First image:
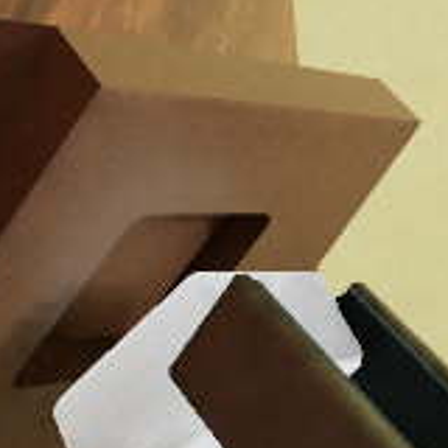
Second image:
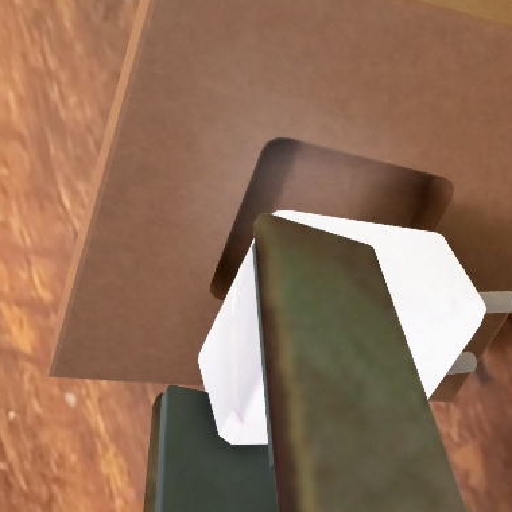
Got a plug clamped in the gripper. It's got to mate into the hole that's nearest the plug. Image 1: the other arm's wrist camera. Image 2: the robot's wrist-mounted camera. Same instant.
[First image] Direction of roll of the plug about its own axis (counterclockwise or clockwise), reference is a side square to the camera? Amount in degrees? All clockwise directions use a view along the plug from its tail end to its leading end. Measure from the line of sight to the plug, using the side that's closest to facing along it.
counterclockwise, 34°

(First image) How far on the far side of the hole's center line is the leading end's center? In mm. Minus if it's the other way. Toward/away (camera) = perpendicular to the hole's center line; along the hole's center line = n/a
-4.6

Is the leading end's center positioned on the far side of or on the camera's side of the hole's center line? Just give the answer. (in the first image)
camera's side

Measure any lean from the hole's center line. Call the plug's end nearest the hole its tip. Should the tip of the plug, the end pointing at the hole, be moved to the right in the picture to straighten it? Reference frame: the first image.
No

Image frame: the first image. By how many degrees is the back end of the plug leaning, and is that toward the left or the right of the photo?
7°, toward the left.

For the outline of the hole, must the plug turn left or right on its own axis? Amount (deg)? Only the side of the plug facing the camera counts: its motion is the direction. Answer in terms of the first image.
left, 3°

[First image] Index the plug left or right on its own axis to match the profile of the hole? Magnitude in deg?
left, 3°

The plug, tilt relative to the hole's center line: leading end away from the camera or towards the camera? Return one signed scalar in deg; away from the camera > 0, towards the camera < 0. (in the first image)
-4

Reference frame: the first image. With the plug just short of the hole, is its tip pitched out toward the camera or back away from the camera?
Out toward the camera

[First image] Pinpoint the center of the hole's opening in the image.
[149, 296]

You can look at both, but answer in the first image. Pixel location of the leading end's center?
[189, 333]

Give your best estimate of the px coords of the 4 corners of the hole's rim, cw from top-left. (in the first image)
[127, 214], [275, 213], [167, 365], [6, 390]

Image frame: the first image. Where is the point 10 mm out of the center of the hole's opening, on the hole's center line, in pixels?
[174, 333]

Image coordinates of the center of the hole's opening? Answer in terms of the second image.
[331, 240]

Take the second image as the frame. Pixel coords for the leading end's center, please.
[320, 293]

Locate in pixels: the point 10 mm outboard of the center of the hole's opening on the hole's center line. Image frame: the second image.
[340, 272]

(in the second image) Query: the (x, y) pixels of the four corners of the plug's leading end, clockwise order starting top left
[266, 204], [449, 221], [362, 362], [190, 366]

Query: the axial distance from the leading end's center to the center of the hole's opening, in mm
14.3 mm

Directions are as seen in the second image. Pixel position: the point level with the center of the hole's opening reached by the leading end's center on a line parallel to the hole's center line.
[308, 245]

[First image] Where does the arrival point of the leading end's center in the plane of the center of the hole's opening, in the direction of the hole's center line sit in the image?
[153, 280]
